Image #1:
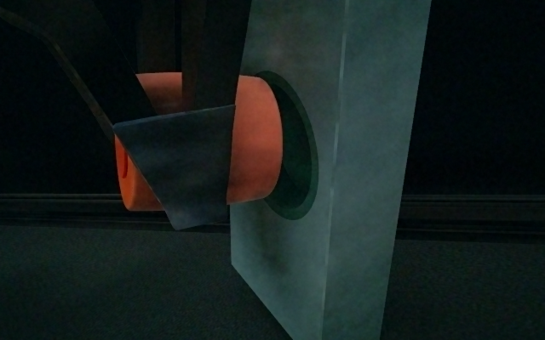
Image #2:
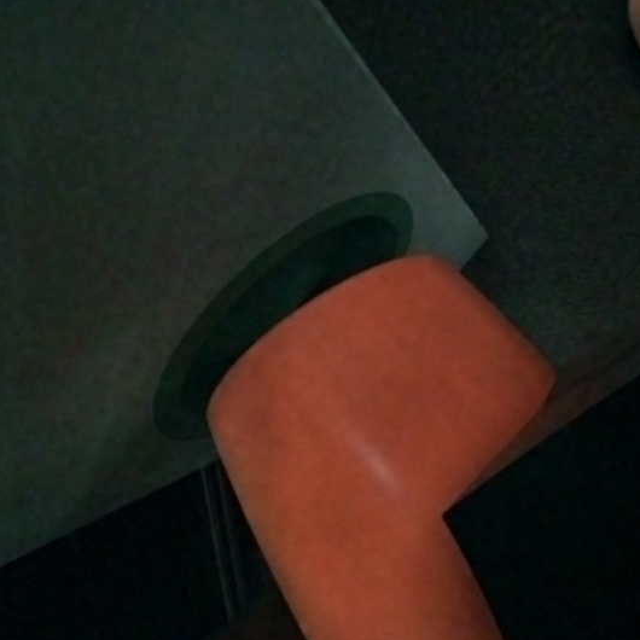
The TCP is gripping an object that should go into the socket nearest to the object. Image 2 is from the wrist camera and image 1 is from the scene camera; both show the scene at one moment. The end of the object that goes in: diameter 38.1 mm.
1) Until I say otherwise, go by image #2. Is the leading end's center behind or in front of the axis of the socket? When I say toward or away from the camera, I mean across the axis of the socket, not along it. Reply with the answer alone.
in front

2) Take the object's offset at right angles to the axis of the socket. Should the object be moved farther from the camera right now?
Yes

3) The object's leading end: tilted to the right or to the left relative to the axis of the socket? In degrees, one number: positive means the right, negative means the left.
10

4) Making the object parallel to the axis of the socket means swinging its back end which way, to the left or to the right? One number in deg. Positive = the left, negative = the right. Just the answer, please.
-10

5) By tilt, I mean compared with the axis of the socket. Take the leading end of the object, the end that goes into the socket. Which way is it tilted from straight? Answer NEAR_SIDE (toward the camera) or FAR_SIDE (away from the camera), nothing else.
FAR_SIDE

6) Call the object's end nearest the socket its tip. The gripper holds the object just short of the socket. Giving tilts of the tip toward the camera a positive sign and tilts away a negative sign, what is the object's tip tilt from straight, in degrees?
-3°

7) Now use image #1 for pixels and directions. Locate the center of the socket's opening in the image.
(275, 147)

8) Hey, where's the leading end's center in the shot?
(258, 138)

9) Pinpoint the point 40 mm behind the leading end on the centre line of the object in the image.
(121, 143)

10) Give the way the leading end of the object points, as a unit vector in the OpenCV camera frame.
[0.92, -0.06, 0.39]

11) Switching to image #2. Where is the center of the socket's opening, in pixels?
(304, 327)

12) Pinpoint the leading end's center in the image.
(337, 349)

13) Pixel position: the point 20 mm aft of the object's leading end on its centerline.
(428, 483)

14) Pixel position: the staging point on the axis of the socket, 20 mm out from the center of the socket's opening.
(396, 422)

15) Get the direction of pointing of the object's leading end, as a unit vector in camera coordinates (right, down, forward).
[-0.56, -0.77, 0.31]

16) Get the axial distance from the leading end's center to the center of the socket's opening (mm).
8.2 mm

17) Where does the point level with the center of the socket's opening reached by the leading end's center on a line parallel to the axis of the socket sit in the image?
(296, 308)

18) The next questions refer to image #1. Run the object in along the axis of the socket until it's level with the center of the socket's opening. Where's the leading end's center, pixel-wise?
(282, 133)

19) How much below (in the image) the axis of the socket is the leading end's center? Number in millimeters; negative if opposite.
-3.8

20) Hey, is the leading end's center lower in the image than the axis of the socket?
no
